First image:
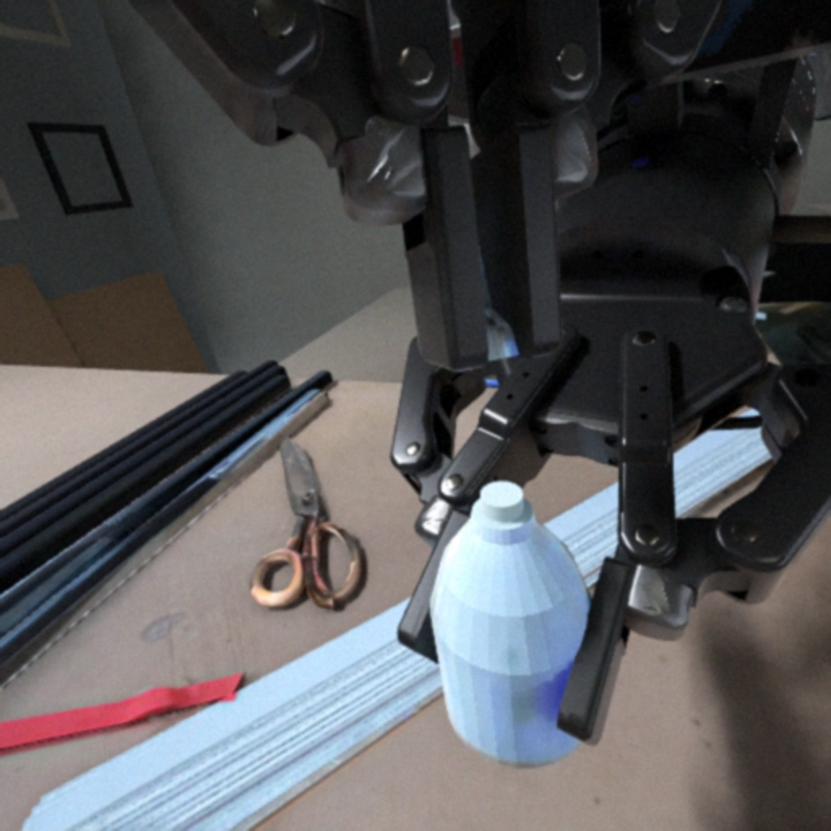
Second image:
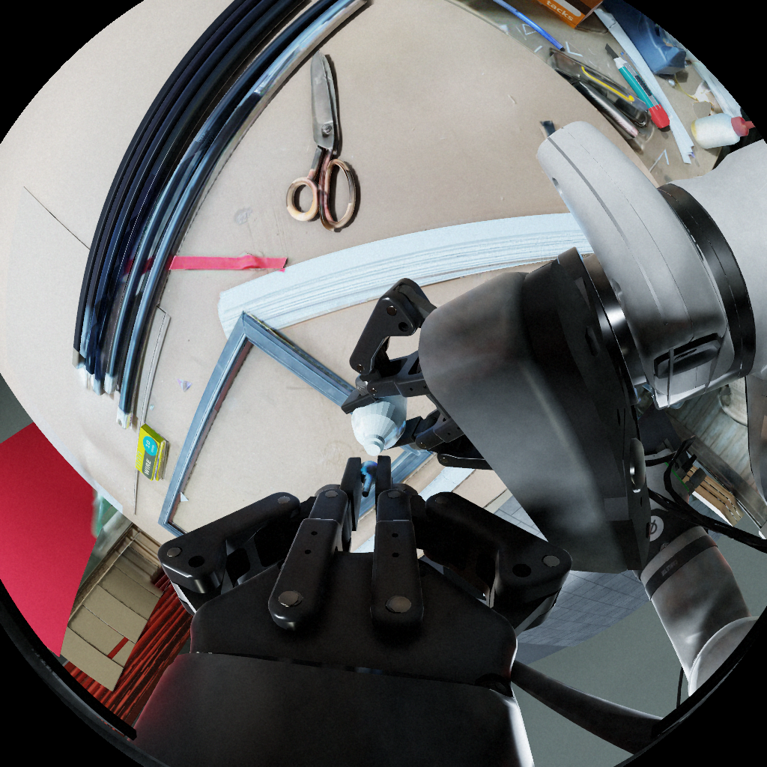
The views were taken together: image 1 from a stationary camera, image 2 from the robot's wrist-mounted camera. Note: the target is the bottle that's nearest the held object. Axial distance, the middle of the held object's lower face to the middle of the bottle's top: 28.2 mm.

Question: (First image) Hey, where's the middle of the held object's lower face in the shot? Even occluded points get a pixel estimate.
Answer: (487, 361)

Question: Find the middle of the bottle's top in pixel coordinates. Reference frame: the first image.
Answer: (501, 493)

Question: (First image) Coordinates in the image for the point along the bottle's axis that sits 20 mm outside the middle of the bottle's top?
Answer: (497, 410)

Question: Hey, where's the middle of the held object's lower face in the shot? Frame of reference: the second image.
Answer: (369, 472)

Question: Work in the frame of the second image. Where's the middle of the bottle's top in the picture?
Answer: (373, 450)

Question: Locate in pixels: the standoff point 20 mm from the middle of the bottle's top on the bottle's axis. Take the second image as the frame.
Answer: (370, 470)

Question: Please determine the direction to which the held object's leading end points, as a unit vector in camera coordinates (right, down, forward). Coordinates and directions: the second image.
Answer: [0.04, -0.02, 1.00]

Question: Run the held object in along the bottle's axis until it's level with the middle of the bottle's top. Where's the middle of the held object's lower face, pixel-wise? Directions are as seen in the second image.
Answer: (374, 443)

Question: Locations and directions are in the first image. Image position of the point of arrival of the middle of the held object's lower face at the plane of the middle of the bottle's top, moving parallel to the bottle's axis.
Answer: (494, 479)

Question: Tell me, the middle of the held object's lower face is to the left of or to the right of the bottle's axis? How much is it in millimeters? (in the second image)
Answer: 0 mm

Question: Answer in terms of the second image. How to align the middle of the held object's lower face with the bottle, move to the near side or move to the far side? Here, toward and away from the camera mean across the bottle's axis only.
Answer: Far side

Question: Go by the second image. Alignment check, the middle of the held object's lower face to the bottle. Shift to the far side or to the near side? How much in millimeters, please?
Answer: 6 mm to the far side

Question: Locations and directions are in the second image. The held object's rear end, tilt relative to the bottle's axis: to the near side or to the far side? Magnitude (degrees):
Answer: 22° to the near side

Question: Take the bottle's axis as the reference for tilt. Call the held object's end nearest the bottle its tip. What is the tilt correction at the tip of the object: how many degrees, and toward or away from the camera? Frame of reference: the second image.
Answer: 22° toward the camera

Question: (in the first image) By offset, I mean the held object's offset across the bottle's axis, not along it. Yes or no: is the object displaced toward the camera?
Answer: No

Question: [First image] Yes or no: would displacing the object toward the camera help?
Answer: Yes
